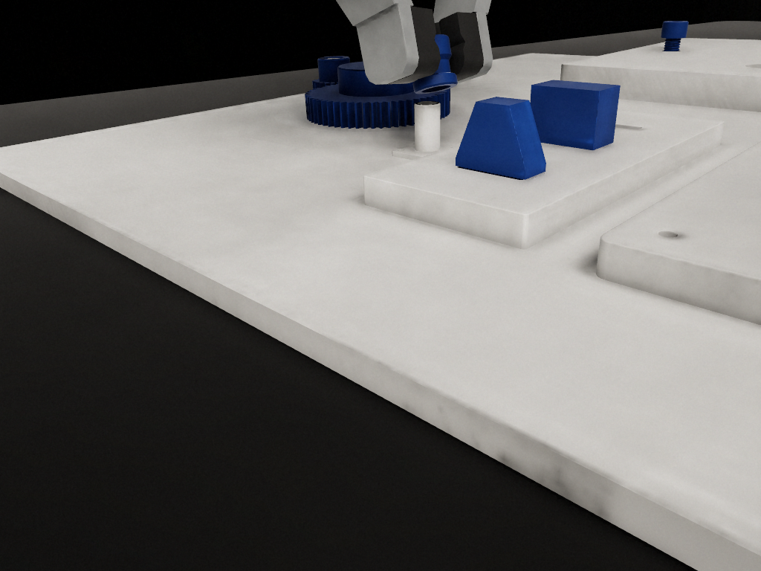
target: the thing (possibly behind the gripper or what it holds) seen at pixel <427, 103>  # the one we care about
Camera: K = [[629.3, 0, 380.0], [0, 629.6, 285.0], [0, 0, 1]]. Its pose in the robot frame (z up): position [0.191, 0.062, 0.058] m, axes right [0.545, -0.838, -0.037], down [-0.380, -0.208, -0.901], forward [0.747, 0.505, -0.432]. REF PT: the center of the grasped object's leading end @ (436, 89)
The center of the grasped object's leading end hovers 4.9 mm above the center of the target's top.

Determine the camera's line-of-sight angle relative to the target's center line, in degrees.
80

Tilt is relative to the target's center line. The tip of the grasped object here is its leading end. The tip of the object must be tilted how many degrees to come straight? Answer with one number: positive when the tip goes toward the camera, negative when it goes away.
-17°

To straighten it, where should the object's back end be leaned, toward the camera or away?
It should be leaned toward the camera.

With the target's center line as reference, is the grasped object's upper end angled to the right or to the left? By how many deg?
9° left

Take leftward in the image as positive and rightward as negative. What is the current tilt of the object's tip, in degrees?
-9°

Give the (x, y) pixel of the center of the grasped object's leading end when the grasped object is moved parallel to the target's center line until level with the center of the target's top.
(436, 105)

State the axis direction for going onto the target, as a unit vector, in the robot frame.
[0.00, 0.00, -1.00]

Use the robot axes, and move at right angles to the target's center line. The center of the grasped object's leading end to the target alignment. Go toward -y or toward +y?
+y

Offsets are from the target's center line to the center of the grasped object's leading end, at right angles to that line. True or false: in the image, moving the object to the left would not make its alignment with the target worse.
True

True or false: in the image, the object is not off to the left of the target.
True

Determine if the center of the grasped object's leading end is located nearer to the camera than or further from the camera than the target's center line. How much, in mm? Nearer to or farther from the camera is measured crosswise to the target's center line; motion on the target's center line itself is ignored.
4 mm nearer

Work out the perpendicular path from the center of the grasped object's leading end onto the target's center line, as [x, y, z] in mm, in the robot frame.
[2.5, 4.5, 0.0]

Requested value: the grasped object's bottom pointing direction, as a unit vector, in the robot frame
[-0.17, -0.28, -0.95]

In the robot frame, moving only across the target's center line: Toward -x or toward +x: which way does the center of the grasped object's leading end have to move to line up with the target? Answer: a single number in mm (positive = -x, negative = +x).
-2

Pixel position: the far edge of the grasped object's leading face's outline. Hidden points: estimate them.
(436, 92)

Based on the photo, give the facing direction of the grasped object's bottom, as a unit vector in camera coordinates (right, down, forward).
[0.18, 0.97, 0.14]

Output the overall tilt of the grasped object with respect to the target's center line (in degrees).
19
